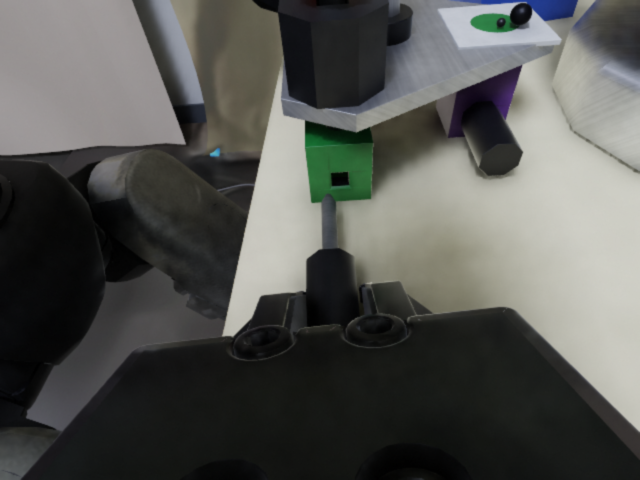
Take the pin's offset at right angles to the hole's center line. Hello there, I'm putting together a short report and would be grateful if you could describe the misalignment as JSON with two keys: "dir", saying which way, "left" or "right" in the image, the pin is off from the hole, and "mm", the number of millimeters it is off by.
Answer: {"dir": "left", "mm": 4}

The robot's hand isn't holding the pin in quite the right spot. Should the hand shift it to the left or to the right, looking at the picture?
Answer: It should shift it to the right.

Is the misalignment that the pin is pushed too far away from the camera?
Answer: Yes

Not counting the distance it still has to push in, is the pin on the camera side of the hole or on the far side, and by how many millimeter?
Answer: On the far side, 1 mm.
